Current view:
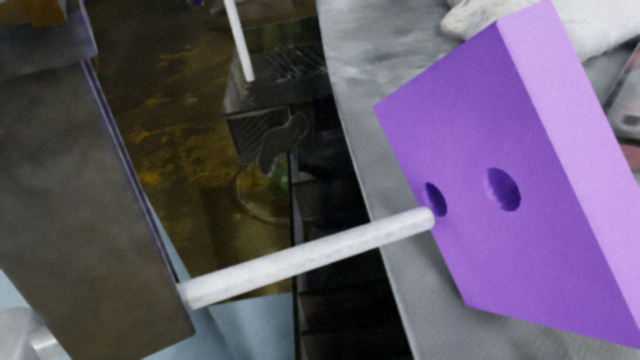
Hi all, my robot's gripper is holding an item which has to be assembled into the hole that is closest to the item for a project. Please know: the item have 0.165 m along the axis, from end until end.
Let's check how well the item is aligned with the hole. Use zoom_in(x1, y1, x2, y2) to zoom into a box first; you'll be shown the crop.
zoom_in(320, 130, 460, 270)
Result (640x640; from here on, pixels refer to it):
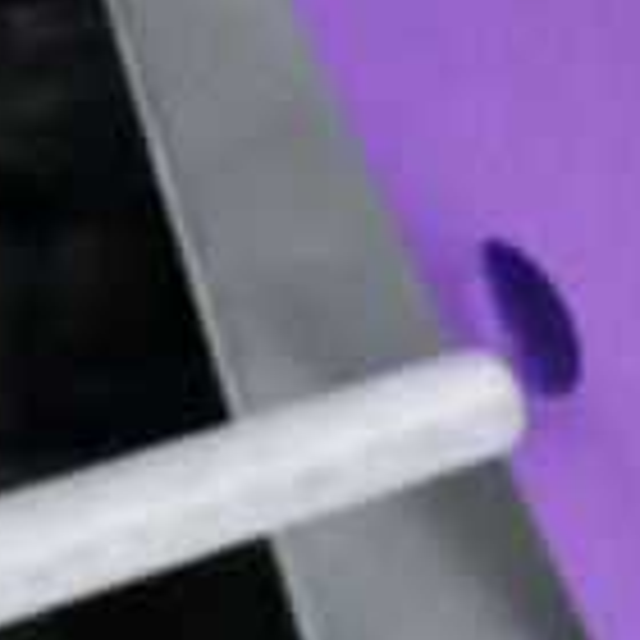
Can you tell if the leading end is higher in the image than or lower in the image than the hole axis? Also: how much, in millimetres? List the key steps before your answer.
Leading end at [496, 397], hole at [520, 318]
Gap along the axis ≈ 6.0 mm
Pushed straight in, it lands at [551, 366]
Its miss has a component of 56.8 px down in the image
Scale that way ≈ 11.87 px/mm
Offset = 56.8 / 11.87 = 4.8 mm
=> 4.8 mm lower
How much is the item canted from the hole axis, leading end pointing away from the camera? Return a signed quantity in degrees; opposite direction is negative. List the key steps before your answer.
If it were straight, the item would be seen about 62° from end-on
It's seen about 56° from end-on
Its back end leans 62 - 56 = 6° towards the camera, so its leading end points away from the camera
=> +6
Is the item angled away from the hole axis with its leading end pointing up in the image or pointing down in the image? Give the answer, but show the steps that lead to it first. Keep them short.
Leading end at [496, 397]
30 mm back along its center line: [190, 493]
If it were straight, that would be at [203, 562]
The difference has a component of 66.4 px up in the image
At about 12.79 px/mm, that's 66.4 / 12.79 = 5.2 mm
Its back end leans asin(5.2 / 30) = 10° that way, so its leading end points down in the image
=> down
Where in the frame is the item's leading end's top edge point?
[475, 346]
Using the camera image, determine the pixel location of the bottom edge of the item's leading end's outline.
[517, 448]
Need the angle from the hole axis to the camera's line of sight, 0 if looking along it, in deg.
60
